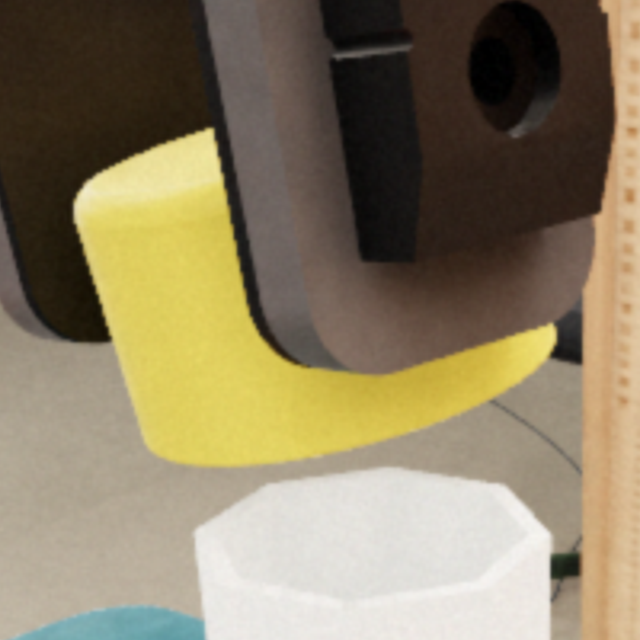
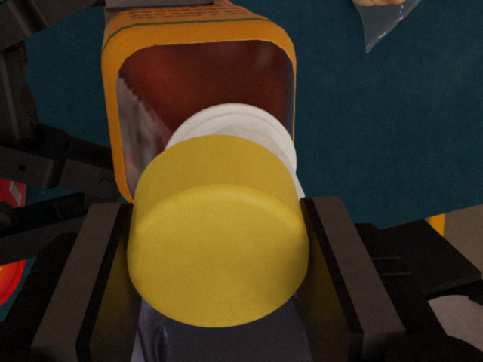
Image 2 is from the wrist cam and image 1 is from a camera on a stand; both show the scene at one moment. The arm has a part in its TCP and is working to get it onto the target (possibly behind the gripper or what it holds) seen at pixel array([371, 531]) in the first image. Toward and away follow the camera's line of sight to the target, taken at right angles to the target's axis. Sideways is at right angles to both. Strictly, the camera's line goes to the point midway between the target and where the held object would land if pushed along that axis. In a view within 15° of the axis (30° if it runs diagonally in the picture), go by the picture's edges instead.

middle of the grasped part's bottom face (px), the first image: x=348, y=384
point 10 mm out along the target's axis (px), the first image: x=363, y=393
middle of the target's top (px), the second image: x=246, y=202
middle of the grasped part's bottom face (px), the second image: x=216, y=205
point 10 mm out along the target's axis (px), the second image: x=258, y=226
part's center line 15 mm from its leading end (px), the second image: x=219, y=257
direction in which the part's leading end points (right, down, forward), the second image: [-0.07, -0.54, 0.84]
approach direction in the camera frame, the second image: [-0.22, -0.41, 0.88]
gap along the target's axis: 7.9 mm
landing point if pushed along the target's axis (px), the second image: x=209, y=188
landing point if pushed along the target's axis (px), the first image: x=355, y=487
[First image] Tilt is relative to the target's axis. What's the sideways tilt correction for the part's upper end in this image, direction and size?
Right, 11°
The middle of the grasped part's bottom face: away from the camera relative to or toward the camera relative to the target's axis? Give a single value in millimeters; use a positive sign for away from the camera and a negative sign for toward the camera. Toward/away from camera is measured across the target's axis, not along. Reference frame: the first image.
8.8
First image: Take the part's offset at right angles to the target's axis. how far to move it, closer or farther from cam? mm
closer, 8.8 mm
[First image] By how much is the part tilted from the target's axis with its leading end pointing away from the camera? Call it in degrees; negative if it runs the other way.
-2
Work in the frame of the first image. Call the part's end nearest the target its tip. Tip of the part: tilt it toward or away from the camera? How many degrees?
Away, 2°
